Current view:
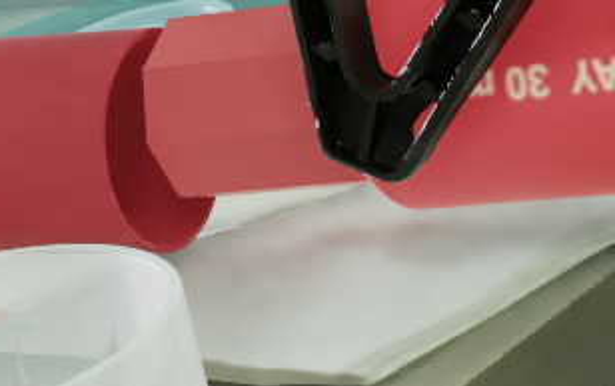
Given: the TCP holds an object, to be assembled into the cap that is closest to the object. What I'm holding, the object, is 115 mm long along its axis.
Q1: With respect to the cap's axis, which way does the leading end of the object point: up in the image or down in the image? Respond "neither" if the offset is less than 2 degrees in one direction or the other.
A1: Down

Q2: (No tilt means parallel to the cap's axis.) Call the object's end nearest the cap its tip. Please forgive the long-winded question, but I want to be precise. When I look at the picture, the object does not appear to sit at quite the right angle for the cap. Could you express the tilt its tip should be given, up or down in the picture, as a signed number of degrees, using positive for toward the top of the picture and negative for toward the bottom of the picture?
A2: +3°

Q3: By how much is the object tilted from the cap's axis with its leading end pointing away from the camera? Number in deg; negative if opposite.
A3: 1
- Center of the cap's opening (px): (164, 140)
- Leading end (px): (194, 108)
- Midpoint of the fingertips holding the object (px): (428, 129)
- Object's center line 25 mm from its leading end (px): (336, 93)
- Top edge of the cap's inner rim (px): (160, 33)
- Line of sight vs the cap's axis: 58 degrees
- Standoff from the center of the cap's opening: 4.3 mm
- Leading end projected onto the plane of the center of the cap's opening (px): (169, 109)
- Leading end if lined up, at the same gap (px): (188, 139)
